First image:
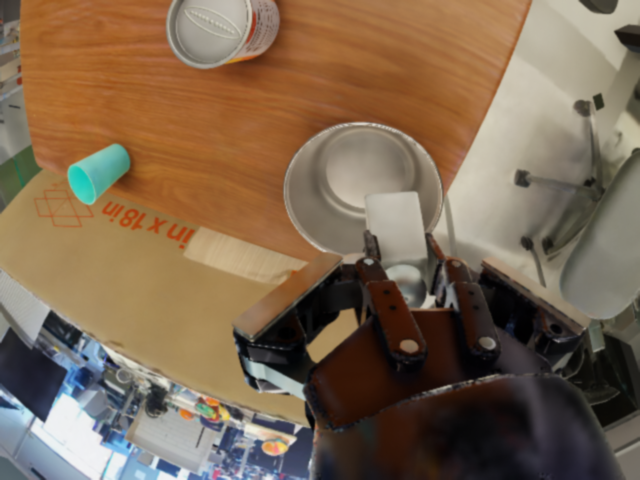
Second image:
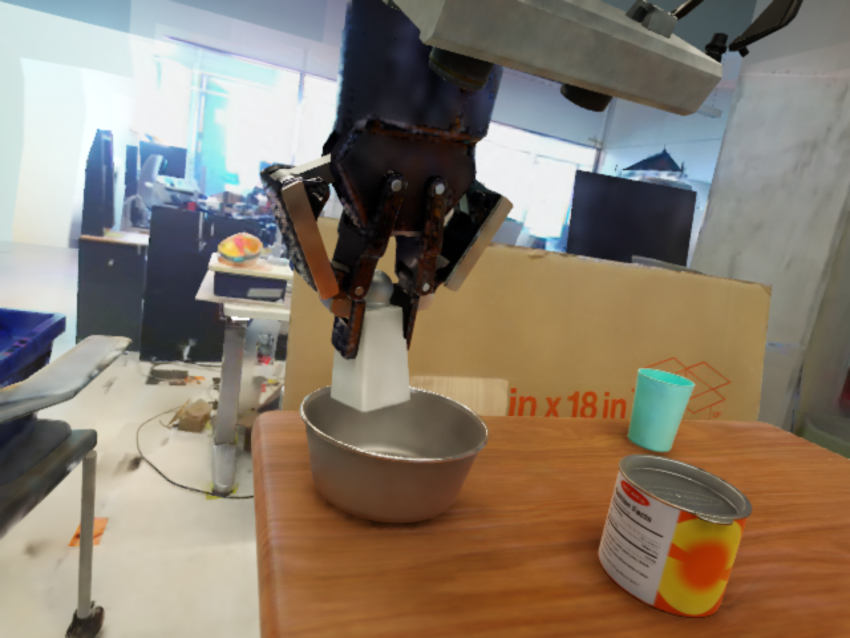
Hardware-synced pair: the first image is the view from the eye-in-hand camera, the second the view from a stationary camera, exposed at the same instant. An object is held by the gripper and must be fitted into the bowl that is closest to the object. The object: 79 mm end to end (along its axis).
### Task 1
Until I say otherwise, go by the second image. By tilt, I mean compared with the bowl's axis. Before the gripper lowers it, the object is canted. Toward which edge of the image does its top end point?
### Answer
Left

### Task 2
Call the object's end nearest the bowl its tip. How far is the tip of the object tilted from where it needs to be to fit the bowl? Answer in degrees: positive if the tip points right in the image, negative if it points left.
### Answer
+7.8°

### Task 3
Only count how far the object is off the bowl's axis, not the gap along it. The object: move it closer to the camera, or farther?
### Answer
Farther

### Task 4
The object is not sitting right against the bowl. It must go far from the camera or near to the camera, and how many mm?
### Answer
Far from the camera, by 12.0 mm.

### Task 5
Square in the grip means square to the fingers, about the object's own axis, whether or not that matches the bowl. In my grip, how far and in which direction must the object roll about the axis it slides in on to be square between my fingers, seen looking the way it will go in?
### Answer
7.8° clockwise

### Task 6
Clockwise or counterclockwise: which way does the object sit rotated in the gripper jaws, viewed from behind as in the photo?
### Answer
Counterclockwise

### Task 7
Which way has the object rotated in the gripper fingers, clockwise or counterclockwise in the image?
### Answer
Counterclockwise

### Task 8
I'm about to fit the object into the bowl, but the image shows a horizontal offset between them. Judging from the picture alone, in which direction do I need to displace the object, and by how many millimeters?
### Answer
Right, 17.3 mm.

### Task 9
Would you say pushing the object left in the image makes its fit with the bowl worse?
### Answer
Yes

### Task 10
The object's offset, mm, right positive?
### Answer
-17.3 mm
